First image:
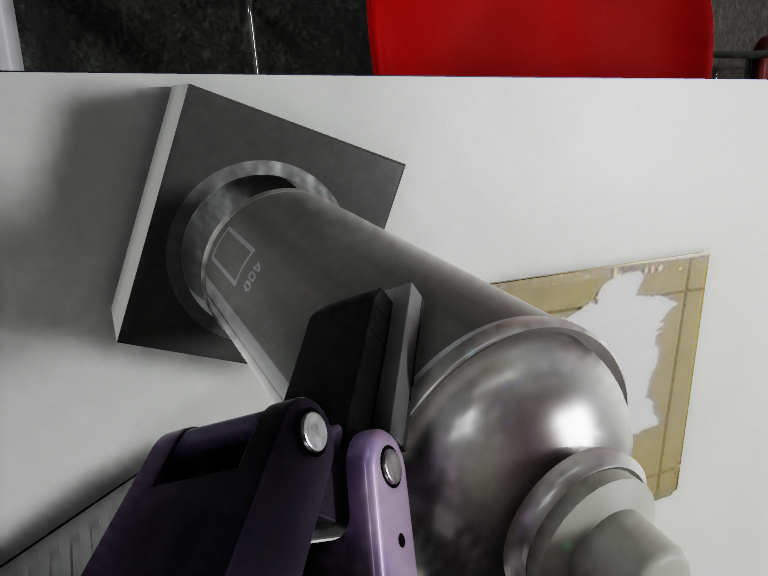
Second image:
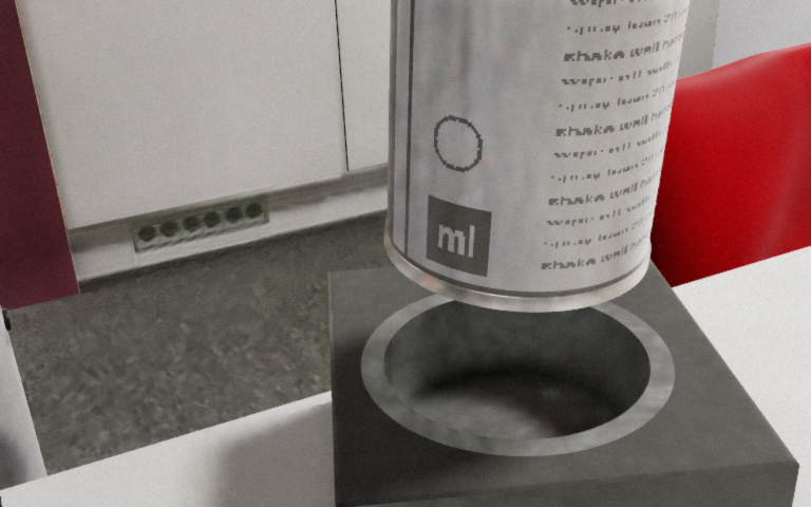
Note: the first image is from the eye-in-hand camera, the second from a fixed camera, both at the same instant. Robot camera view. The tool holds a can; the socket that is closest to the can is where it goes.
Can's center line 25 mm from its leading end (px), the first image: (308, 290)

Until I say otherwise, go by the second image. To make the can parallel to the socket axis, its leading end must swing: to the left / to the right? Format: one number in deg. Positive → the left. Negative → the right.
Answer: -3.9
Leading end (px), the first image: (285, 270)

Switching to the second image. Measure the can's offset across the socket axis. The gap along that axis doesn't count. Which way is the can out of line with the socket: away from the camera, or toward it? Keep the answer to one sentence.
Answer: It is out of line away from the camera.

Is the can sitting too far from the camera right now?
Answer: Yes
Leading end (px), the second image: (515, 242)
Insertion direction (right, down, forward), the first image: [-0.42, -0.26, 0.87]
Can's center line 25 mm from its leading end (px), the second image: (523, 148)
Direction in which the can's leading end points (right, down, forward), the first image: [-0.46, -0.31, 0.83]
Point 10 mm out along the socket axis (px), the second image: (515, 324)
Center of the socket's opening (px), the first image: (263, 254)
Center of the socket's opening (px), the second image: (514, 357)
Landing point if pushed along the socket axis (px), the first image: (263, 252)

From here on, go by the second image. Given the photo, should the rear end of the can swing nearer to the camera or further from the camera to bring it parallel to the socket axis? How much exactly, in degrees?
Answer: 1.7° further

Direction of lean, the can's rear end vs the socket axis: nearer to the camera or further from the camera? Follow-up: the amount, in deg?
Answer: 1.7° nearer
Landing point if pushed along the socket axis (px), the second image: (513, 355)

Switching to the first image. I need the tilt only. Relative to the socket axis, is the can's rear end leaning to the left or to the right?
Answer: Right

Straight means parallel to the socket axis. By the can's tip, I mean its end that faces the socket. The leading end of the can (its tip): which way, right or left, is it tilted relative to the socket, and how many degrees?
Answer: Left, 2.4°
